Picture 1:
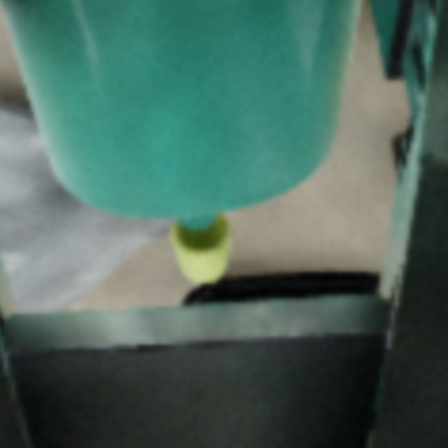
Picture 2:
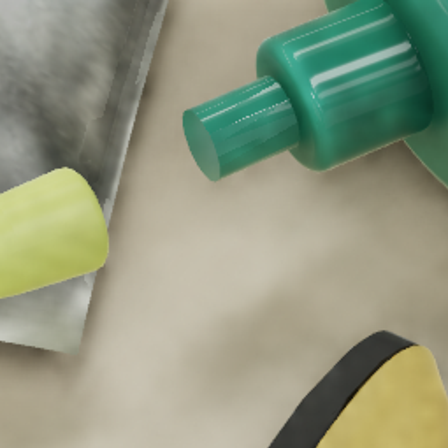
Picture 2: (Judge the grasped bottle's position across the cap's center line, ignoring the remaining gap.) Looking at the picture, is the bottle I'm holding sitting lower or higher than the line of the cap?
higher

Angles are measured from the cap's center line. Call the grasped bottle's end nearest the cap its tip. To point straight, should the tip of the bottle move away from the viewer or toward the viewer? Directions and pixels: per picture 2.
toward

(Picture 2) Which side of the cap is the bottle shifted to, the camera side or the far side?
The camera side, 2.8 mm.

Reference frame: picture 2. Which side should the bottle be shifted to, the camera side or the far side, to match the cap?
The far side, 2.8 mm.

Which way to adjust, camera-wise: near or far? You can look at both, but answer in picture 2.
Far.

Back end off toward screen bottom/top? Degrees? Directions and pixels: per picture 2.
Toward screen top, 3°
